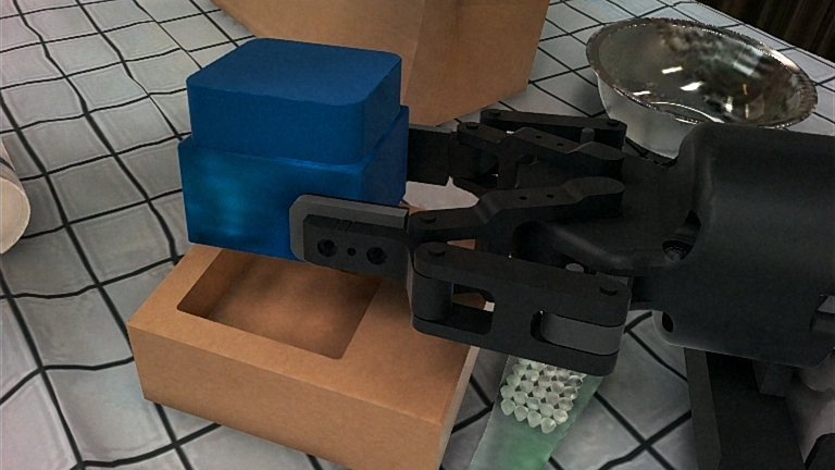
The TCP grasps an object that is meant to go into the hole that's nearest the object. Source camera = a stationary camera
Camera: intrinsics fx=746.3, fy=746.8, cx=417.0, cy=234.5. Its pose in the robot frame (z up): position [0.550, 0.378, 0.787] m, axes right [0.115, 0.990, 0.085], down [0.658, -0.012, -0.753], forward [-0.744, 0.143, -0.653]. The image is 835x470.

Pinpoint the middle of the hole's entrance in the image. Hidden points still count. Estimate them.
(294, 275)

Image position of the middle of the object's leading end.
(304, 215)

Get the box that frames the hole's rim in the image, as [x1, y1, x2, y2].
[174, 206, 400, 361]

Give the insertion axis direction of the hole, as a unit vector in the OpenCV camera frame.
[-0.09, 0.75, 0.65]

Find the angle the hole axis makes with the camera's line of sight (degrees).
46°

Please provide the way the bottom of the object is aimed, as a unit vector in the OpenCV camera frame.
[-0.05, 0.87, 0.50]

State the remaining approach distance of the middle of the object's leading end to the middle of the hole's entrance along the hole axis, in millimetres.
22.7 mm

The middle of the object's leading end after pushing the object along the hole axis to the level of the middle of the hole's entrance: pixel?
(305, 259)

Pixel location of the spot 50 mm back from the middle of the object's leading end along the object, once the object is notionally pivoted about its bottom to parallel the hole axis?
(302, 99)

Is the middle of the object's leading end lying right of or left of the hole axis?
Right

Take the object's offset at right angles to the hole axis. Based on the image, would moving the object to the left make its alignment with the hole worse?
No

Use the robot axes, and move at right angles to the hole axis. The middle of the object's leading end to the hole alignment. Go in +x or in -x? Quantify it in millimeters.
+x, 9.3 mm

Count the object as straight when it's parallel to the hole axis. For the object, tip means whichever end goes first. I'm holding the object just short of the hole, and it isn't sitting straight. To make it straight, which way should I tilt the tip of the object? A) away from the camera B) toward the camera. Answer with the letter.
A

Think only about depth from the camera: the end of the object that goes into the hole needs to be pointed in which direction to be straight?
Away from the camera

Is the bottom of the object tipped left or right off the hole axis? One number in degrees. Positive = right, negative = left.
1

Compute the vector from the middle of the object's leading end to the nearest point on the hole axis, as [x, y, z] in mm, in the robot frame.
[9.3, -4.4, 0.0]

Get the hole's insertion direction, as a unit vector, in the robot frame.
[0.00, 0.00, -1.00]

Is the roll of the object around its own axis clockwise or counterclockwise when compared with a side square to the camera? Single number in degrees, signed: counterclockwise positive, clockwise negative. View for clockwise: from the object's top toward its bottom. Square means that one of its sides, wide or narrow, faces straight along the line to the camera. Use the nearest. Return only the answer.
-22

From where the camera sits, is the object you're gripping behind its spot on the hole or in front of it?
Behind

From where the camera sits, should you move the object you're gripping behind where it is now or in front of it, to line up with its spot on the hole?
In front

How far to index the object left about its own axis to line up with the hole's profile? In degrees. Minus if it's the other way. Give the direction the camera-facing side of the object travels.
3

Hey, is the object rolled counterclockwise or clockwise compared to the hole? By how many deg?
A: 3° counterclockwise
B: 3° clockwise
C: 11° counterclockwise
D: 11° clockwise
A

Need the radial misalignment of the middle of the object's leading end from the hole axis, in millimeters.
10.3 mm
